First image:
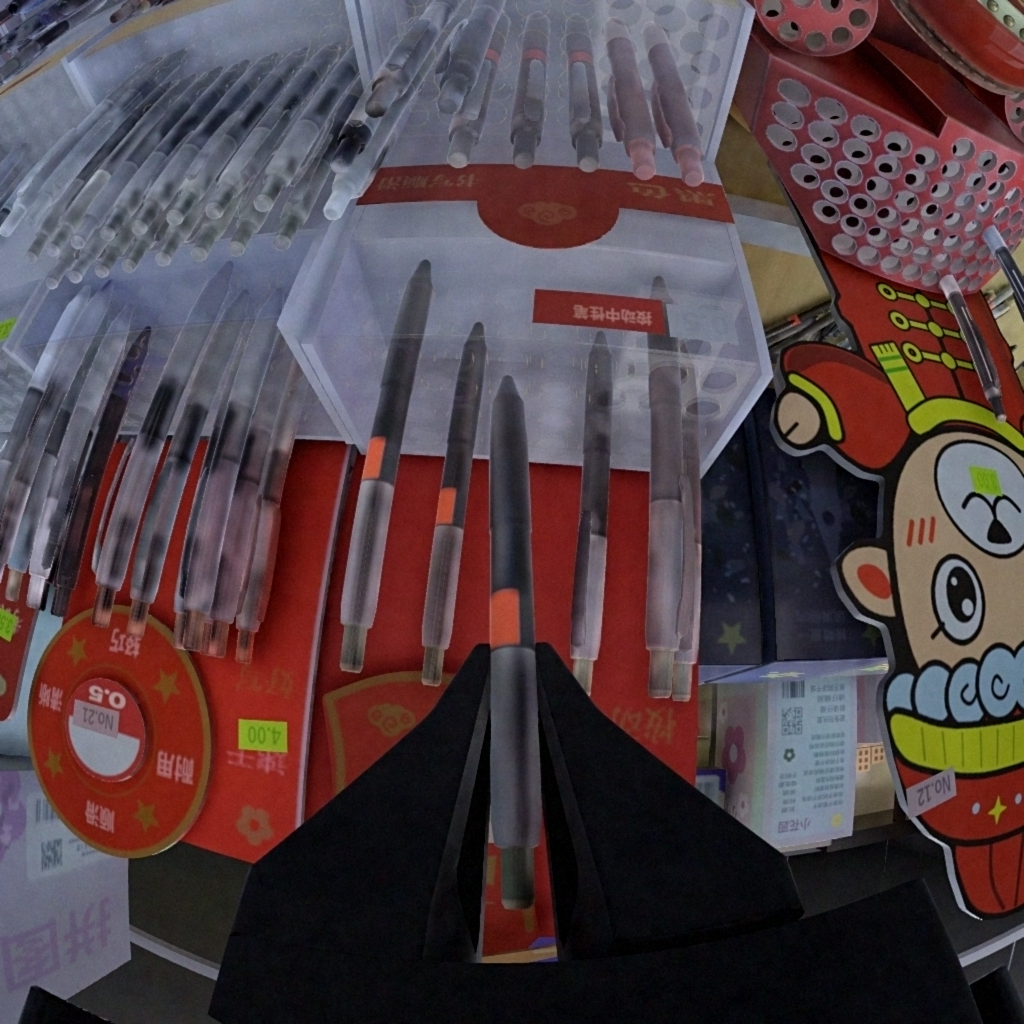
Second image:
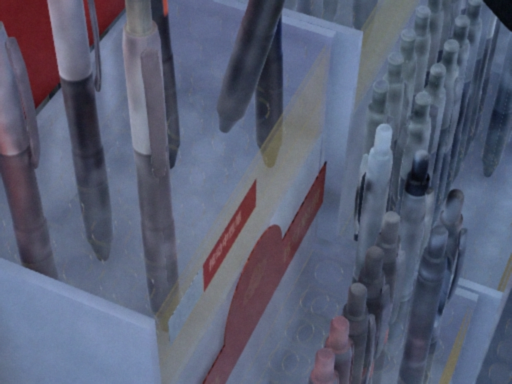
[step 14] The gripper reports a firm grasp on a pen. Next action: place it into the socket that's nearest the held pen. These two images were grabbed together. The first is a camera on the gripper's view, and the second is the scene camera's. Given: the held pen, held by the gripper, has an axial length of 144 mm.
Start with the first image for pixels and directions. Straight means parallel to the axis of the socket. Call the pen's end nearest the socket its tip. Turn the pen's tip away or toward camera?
toward
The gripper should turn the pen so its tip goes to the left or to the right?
So the tip goes to the right.
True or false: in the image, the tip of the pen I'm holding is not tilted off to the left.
False
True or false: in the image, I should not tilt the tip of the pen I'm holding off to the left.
True
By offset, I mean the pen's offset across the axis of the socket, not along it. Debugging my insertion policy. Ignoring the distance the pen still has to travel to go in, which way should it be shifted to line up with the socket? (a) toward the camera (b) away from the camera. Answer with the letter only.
a
